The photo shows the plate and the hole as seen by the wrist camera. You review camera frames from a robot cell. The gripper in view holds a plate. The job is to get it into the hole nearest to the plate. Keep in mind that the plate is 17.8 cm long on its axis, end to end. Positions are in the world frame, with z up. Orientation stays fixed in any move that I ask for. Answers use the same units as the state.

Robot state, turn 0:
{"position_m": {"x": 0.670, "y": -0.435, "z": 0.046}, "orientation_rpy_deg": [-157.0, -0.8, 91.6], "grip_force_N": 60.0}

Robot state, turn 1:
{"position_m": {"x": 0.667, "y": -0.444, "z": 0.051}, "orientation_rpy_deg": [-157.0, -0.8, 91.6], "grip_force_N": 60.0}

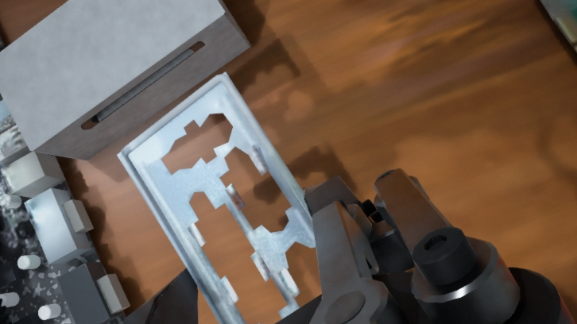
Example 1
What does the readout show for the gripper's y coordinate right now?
-0.444 m
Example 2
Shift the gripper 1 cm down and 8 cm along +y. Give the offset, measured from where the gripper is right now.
{"x": 0.000, "y": 0.080, "z": -0.010}
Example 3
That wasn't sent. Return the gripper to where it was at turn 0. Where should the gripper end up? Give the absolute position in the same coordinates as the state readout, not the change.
{"x": 0.670, "y": -0.435, "z": 0.046}
